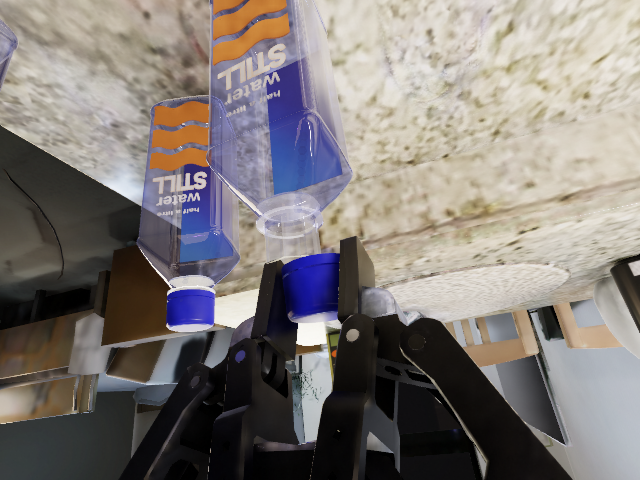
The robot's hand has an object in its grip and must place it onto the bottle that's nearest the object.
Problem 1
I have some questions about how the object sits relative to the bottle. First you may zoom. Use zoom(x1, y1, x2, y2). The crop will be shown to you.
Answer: zoom(240, 200, 400, 360)
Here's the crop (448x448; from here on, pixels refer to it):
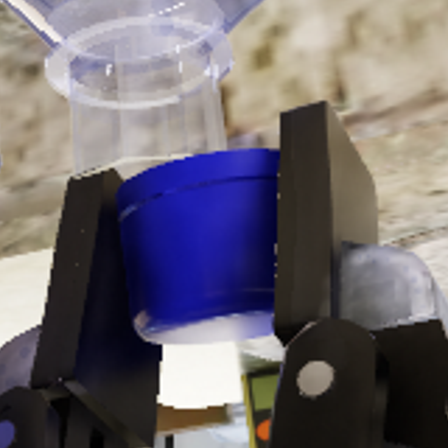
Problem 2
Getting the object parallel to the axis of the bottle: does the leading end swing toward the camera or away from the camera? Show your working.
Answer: If it were straight, the object would be seen about 70° from end-on
It's seen about 73° from end-on
Its rear end leans 73 - 70 = 3° away from the camera, so its leading end points toward the camera
Answer: away
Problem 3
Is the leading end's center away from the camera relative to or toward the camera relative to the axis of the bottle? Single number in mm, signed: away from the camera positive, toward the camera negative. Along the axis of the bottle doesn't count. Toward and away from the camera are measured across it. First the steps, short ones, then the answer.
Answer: Leading end at (217, 184), bottle at (151, 184)
Gap along the axis ≈ 3.4 mm
Pushed straight on, it lands at (215, 163)
Its miss has a component of 13.7 px toward the camera
Scale that way ≈ 2.21 px/mm
Offset = 13.7 / 2.21 = 6.2 mm
Answer: -6.2
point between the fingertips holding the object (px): (222, 179)
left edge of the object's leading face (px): (116, 197)
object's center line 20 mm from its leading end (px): (236, 312)
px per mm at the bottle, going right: 6.2
